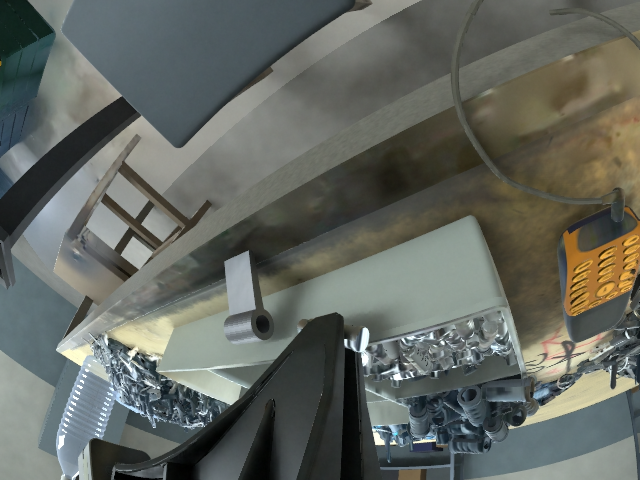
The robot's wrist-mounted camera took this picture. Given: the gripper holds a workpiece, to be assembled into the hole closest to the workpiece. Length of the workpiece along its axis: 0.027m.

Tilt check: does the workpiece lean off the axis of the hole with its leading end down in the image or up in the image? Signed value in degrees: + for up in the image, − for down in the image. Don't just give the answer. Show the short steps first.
Leading end at (301, 326)
20 mm back along its center line: (345, 336)
If it were straight, that would be at (347, 317)
The difference has a component of 18.0 px down in the image
At about 2.87 px/mm, that's 18.0 / 2.87 = 6.3 mm
Its rear end leans asin(6.3 / 20) = 18° that way, so its leading end points up in the image
Answer: +18
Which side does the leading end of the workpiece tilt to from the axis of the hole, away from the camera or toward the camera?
Away
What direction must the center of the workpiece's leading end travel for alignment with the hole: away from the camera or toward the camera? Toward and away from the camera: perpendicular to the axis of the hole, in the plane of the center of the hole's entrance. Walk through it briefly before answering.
Leading end at (301, 326), hole at (262, 324)
Gap along the axis ≈ 26.8 mm
Pushed straight in, it lands at (254, 335)
Its miss has a component of 11.1 px toward the camera
Scale that way ≈ 1.58 px/mm
Offset = 11.1 / 1.58 = 7.0 mm
Answer: Away
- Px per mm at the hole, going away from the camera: 1.5
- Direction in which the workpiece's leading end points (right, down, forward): [-0.78, 0.02, 0.63]
